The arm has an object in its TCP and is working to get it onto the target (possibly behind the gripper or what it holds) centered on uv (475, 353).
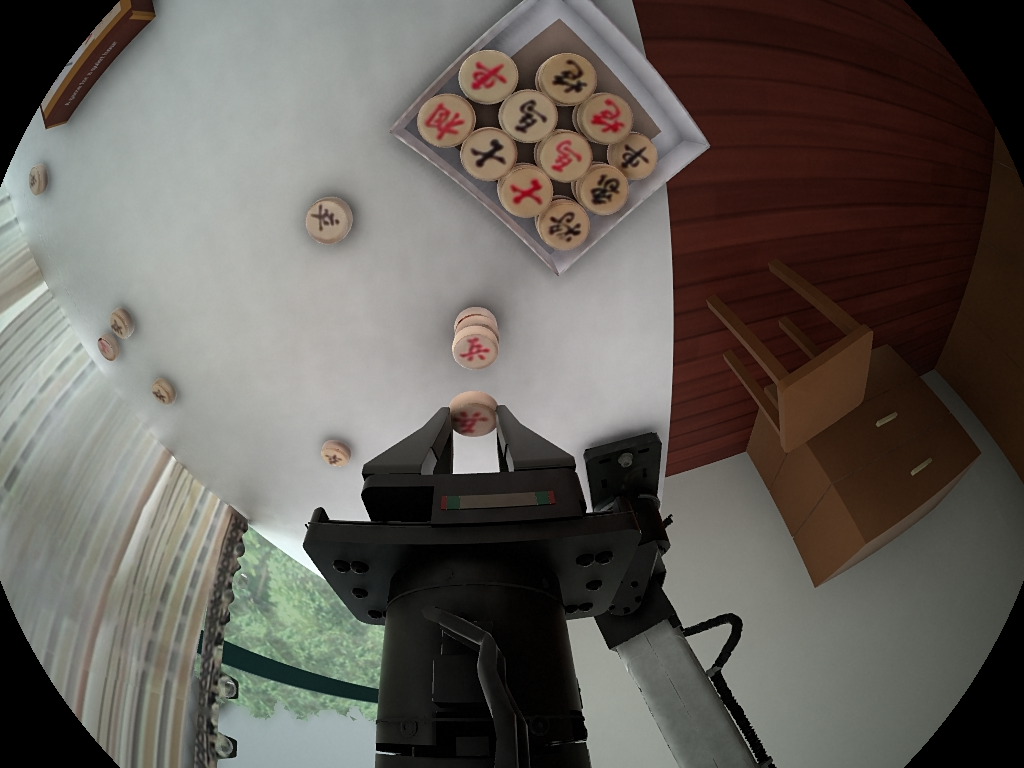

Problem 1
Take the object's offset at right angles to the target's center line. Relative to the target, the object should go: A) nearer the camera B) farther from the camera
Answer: A
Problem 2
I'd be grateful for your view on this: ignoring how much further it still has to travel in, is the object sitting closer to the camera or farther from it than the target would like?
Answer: farther
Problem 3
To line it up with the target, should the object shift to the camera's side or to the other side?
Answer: the camera's side
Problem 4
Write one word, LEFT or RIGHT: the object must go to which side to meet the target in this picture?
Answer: RIGHT
